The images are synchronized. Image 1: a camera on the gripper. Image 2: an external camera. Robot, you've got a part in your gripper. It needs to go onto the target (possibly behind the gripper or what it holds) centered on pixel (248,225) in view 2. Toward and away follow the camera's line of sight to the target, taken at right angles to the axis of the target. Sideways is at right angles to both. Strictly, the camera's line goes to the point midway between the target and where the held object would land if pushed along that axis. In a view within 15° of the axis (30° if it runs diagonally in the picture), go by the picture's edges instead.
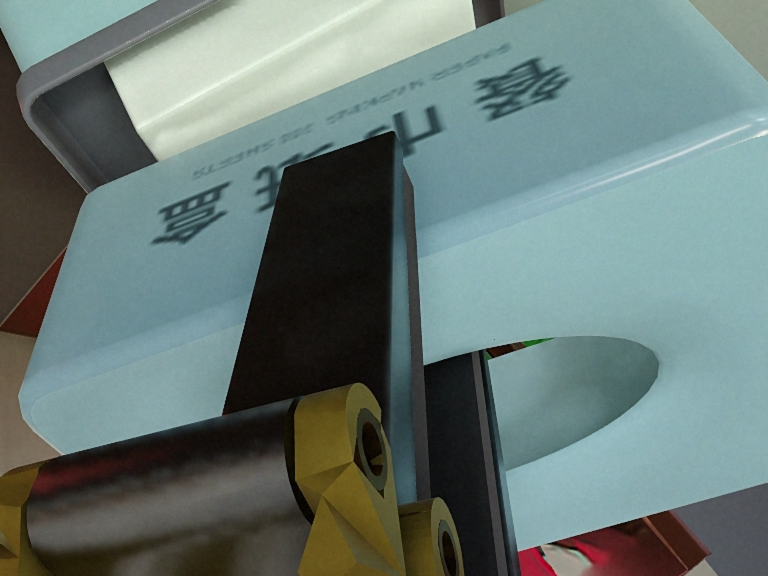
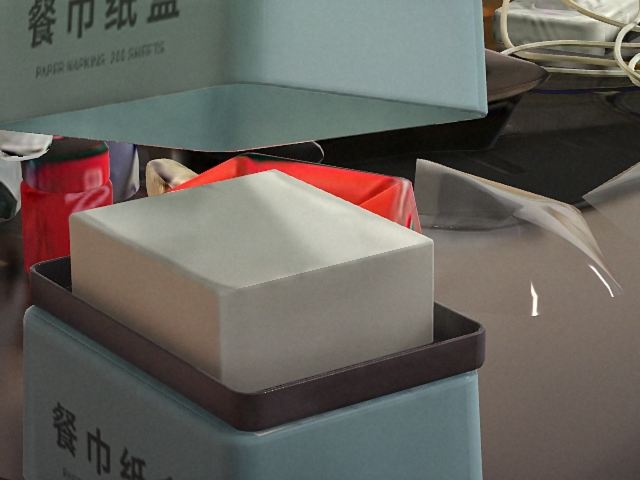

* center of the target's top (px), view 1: (351, 157)
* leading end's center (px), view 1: (417, 251)
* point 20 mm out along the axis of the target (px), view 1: (380, 194)
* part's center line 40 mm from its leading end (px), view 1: (436, 346)
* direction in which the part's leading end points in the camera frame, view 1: [-0.08, -0.64, 0.76]
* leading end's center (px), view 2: (229, 121)
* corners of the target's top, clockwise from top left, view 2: (66, 212), (275, 167), (436, 238), (216, 293)
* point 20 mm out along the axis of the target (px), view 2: (247, 172)
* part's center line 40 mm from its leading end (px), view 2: (231, 9)
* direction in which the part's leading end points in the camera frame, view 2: [-0.02, 1.00, -0.08]
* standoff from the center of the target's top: 40.3 mm
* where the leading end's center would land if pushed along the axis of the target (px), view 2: (231, 229)
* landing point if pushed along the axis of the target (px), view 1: (357, 172)
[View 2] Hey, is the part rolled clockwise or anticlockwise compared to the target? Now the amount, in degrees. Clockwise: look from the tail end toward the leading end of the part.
anticlockwise, 4°
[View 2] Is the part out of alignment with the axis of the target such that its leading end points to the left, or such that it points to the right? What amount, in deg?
left, 2°
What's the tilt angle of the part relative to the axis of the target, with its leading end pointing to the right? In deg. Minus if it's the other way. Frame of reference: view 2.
-2
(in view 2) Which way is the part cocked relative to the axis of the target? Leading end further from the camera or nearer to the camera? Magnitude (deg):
nearer, 24°
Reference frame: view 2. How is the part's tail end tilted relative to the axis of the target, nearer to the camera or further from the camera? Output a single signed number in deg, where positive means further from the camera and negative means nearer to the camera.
24
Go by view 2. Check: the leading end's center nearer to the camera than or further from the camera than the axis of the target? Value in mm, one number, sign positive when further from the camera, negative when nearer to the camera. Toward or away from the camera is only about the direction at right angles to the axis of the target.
-3.9
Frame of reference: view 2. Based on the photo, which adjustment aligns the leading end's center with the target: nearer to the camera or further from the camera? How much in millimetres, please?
further, 3.9 mm
